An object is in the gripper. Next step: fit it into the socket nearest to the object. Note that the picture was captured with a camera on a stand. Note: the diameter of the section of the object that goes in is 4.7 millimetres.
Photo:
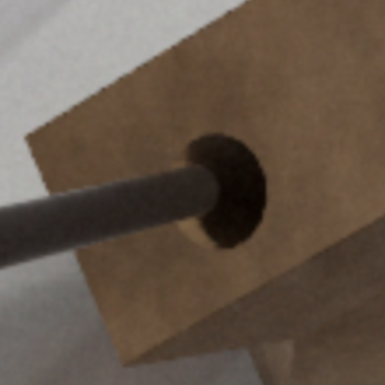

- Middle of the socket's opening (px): (217, 191)
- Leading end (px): (198, 189)
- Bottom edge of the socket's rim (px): (223, 250)
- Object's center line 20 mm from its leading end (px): (82, 217)
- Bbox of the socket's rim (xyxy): [168, 134, 266, 249]
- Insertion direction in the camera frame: [0.49, -0.01, 0.87]
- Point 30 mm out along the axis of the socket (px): (21, 212)
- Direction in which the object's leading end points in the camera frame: [0.42, -0.07, 0.90]
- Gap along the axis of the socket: 8 mm
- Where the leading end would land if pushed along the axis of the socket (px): (249, 184)
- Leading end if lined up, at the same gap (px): (165, 197)
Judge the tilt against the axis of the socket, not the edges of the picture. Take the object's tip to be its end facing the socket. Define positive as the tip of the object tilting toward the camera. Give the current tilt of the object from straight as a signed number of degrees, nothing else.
-3.9
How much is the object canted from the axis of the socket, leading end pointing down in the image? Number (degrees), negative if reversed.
-3.8
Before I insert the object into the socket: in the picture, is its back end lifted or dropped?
Dropped
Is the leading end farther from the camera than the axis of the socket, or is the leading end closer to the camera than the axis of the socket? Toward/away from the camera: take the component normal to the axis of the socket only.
Closer
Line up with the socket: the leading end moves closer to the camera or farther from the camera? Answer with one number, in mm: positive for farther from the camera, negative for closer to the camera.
3
